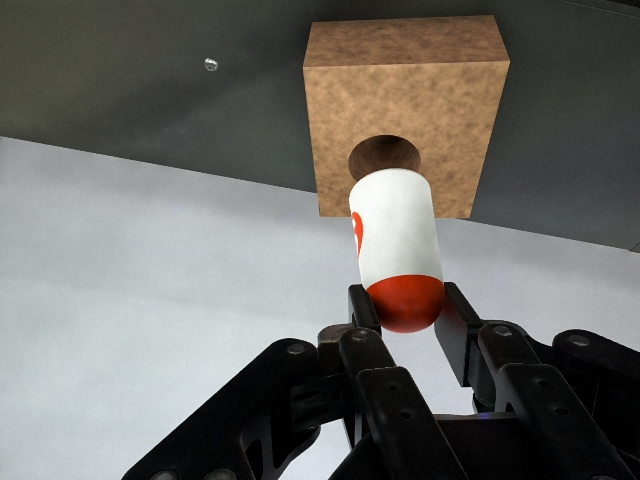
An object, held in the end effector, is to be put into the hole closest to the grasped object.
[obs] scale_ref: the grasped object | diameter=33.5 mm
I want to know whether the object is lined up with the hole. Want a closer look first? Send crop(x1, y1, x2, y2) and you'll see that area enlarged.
crop(240, 70, 580, 410)
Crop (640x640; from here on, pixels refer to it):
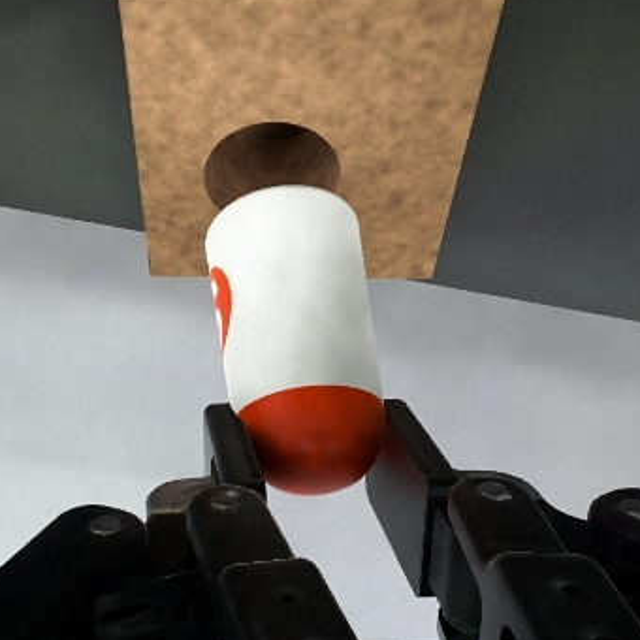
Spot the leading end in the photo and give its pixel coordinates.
(279, 228)
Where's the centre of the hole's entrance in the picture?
(271, 177)
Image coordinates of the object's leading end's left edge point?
(207, 236)
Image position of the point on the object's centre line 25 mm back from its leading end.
(293, 324)
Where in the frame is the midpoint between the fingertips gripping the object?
(301, 444)
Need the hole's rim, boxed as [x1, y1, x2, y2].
[203, 122, 340, 227]
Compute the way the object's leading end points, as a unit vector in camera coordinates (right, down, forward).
[-0.04, -0.85, 0.52]
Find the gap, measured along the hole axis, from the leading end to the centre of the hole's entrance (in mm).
28.5
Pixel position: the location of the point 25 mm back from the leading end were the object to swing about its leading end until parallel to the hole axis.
(281, 314)
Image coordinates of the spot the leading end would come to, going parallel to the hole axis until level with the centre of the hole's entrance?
(278, 147)
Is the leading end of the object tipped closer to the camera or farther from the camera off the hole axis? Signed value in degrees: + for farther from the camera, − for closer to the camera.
-9
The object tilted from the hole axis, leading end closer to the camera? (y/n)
Yes
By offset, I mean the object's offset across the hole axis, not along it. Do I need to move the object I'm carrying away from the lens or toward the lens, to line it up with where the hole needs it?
I need to move it away from the lens.
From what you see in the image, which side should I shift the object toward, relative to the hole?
The left
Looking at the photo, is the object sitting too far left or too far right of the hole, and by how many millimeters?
Too far right, 1.8 mm
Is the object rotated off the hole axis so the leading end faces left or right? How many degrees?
6 deg left
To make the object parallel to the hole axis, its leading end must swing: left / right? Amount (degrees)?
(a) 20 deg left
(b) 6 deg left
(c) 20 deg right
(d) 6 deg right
d
